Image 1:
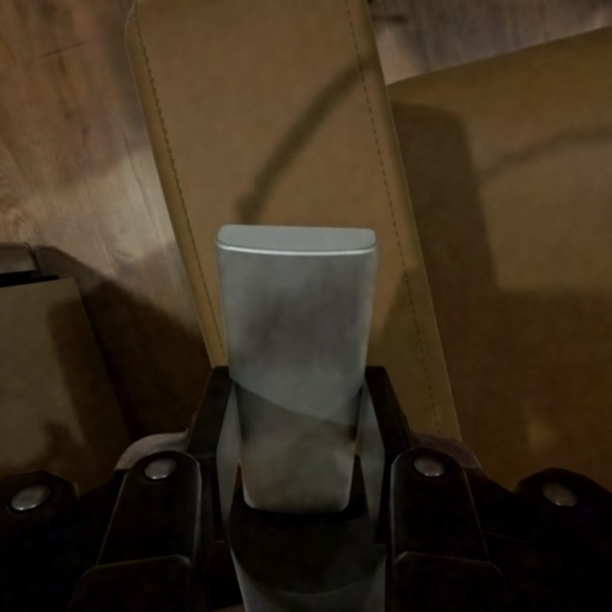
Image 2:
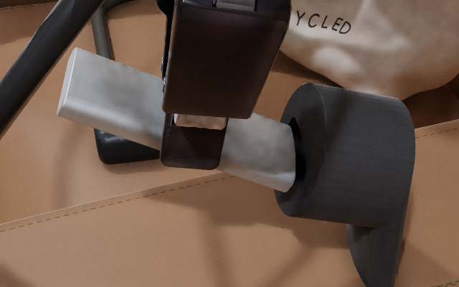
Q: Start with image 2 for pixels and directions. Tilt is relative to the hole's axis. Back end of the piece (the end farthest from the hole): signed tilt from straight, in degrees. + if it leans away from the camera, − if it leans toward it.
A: -2°
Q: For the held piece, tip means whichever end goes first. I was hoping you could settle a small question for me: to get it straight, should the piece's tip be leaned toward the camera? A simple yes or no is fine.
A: Yes
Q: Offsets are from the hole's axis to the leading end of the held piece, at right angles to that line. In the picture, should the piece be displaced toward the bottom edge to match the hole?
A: No
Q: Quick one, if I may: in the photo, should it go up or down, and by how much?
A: Up, 3.3 mm
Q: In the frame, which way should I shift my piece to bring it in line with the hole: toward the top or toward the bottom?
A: top
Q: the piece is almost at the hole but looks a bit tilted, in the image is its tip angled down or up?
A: its tip is angled down.
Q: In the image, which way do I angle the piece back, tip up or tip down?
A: Tip up
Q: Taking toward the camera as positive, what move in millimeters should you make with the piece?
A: -3.1 mm
